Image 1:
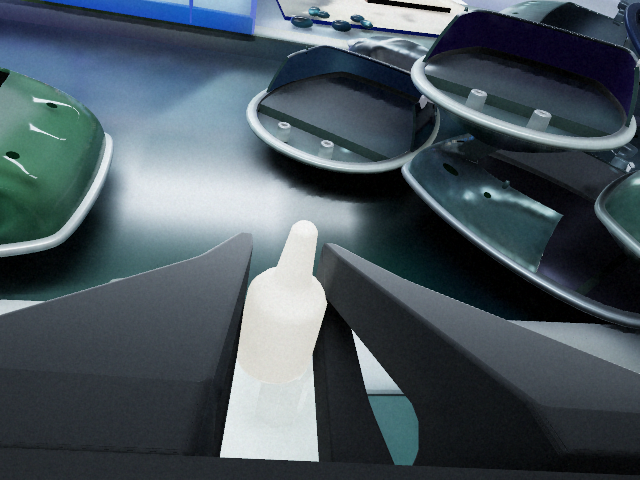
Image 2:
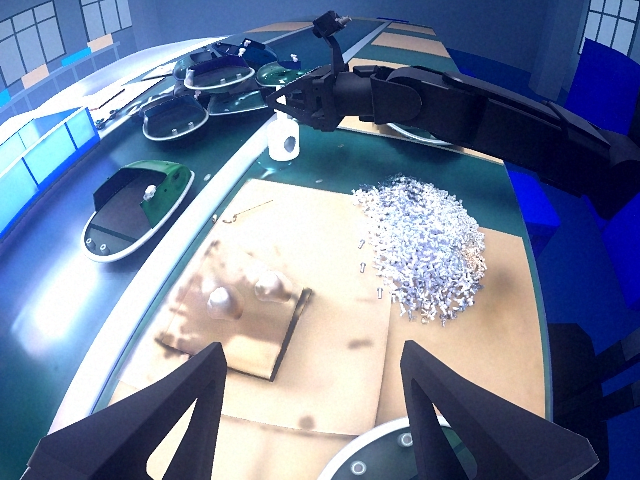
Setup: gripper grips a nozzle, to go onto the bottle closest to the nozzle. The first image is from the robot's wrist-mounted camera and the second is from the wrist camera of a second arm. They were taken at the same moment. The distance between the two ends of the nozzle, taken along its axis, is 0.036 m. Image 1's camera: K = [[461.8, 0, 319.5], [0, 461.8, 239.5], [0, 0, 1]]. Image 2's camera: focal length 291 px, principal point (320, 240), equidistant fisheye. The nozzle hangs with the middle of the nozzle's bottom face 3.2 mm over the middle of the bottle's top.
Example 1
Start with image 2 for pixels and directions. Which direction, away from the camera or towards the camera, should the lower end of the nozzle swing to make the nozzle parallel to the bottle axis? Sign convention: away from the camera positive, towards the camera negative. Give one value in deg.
+1
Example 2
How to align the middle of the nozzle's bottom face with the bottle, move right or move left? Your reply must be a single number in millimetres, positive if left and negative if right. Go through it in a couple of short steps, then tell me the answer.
Lower end at (280, 109), bottle at (281, 110)
Gap along the axis ≈ 3.2 mm
Pushed straight on, it lands at (280, 111)
Its miss has a component of 1.5 px left
Scale that way ≈ 0.72 px/mm
Offset = 1.5 / 0.72 = 2.1 mm
Final answer: -2.1
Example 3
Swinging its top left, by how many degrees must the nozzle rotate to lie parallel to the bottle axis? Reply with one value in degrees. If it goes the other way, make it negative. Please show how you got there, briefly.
Lower end at (280, 109)
30 mm back along its center line: (278, 89)
If it were straight, that would be at (278, 89)
The difference has a component of 0.5 px left
At about 0.75 px/mm, that's 0.5 / 0.75 = 0.7 mm
Its top leans asin(0.7 / 30) = 1° that way, so its lower end points right
Final answer: -1
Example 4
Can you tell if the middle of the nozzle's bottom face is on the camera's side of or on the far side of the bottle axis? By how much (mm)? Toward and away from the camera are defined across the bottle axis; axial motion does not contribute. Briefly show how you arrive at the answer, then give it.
Image 2: lower end at (280, 109), bottle at (281, 110)
Image 1: lower end at (273, 351), bottle at (286, 363)
Let g be the gap along the axis, d the offset away from image 2's camera, and s the offset to the right in image 2
s ≈ -2.0 mm
In image 2 it looks 1.9 mm out along the axis: 0.92 g + 0.38 d = 1.9
In image 1 it looks -3.4 mm across the axis (right is positive): 0.77 d + 0.63 s = -3.4
Solving: g = 3.2 mm, d = -2.8 mm
Final answer: 2.8 mm to the camera's side
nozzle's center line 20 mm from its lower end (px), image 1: (287, 288)
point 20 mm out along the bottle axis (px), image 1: (300, 304)
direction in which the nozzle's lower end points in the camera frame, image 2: [0.03, 0.68, 0.73]
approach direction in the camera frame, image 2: [0.00, 0.67, 0.74]
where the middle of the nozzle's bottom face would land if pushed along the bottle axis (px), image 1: (271, 360)
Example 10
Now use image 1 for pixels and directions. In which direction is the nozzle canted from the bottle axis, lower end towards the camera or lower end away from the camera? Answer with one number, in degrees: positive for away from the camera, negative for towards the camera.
-2
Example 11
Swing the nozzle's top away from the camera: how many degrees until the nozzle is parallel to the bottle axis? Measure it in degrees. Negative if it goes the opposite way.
-2
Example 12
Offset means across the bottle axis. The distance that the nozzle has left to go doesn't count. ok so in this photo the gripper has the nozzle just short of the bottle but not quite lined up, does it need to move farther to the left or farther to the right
farther to the right
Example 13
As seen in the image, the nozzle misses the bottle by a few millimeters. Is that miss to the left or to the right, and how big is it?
To the left, 3.4 mm
